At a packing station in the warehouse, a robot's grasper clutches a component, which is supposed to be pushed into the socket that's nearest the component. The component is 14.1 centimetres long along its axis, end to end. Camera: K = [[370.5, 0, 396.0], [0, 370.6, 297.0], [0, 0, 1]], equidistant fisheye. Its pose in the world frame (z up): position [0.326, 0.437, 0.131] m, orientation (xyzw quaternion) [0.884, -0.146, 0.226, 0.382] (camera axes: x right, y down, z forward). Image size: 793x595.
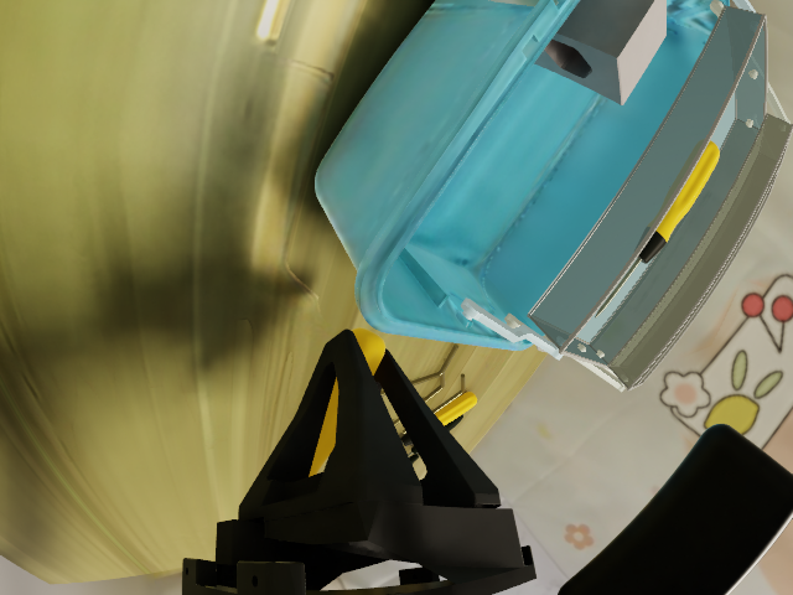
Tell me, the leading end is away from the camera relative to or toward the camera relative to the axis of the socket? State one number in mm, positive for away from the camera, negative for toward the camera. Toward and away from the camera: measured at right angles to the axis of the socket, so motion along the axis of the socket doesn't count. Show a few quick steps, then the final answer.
Leading end at (372, 331), socket at (567, 59)
Gap along the axis ≈ 138.7 mm
Pushed straight in, it lands at (572, 49)
Its miss has a component of 9.9 px toward the camera
Scale that way ≈ 1.07 px/mm
Offset = 9.9 / 1.07 = 9.3 mm
Answer: -9.3

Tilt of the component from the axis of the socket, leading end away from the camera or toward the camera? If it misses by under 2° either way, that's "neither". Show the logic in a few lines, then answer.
If it were straight, the component would be seen about 115° from end-on
It's seen about 89° from end-on
Its back end leans 115 - 89 = 26° toward the camera, so its leading end points away from the camera
Answer: away

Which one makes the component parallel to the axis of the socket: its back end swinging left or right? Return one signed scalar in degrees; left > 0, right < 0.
8

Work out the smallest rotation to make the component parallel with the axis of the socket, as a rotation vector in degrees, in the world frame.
[16, -16, 15]

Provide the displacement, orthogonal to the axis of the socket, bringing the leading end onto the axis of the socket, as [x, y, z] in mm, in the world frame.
[5.4, -5.4, -5.3]

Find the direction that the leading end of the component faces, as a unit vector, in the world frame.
[0.81, 0.45, -0.38]

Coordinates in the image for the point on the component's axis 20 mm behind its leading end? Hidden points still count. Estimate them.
(349, 375)

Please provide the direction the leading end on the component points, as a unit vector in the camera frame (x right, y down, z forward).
[0.46, -0.88, 0.13]

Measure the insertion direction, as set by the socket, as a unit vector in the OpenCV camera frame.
[0.55, -0.77, -0.32]

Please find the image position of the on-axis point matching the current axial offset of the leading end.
(379, 325)
